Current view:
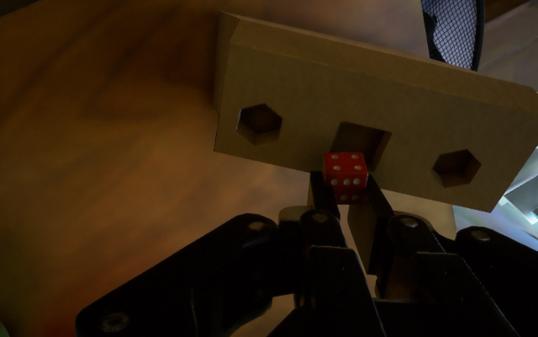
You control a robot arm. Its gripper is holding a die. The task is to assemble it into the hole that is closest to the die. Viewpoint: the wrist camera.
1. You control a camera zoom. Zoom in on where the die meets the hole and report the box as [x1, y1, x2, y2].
[240, 90, 420, 270]
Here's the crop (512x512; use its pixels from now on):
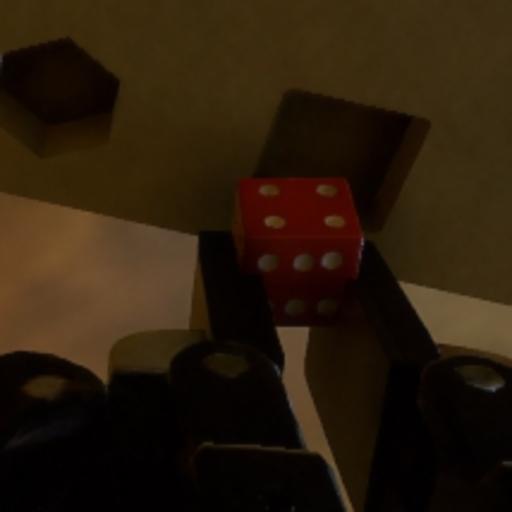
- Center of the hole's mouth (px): [334, 163]
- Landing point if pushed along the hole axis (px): [284, 187]
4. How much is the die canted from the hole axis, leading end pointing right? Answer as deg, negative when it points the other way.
-6
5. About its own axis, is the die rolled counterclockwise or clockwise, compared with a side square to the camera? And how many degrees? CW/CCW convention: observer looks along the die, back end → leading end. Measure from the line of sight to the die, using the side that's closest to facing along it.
17° clockwise
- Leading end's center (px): [285, 221]
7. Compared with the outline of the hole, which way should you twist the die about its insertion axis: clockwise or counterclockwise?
Twist it clockwise.
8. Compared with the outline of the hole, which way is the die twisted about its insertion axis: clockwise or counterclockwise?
It's twisted counterclockwise.
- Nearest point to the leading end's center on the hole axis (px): [338, 197]
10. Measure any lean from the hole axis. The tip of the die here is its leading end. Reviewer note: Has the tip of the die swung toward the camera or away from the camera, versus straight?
The tip has swung 2° away from the camera.
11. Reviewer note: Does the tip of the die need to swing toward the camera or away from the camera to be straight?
The tip needs to swing 2° toward the camera.
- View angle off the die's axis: 34°
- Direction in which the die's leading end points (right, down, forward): [0.00, -0.54, 0.84]
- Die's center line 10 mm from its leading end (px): [296, 263]
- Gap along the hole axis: 0.008 m
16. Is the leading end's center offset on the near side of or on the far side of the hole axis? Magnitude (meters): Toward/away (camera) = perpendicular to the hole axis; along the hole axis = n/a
0.003 m to the far side
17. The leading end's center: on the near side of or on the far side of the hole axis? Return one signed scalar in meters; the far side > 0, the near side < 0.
0.003
